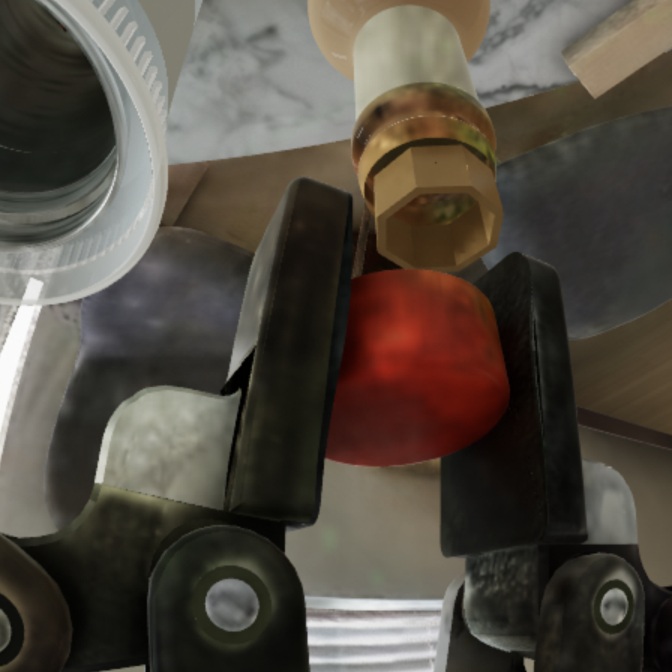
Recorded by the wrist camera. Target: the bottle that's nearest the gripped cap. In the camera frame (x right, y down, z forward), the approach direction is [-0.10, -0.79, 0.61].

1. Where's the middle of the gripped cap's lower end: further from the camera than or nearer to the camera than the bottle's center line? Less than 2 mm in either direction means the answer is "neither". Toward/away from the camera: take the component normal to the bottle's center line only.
nearer
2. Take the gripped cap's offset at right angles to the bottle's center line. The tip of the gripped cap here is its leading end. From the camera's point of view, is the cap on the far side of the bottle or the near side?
The near side
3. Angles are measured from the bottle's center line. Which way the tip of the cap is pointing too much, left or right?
It points too much to the left.
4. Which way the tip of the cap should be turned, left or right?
It should be turned to the right.
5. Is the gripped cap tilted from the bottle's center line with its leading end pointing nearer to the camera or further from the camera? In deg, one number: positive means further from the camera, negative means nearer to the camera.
7
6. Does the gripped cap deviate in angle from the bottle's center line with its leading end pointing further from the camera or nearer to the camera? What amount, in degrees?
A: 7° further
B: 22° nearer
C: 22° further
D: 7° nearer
A
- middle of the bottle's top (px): (440, 232)
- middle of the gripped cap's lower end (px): (394, 335)
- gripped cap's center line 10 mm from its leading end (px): (404, 400)
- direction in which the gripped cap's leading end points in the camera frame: [-0.14, -0.70, 0.70]
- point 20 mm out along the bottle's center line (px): (457, 339)
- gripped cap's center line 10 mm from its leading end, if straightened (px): (401, 405)
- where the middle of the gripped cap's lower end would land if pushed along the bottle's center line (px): (384, 216)
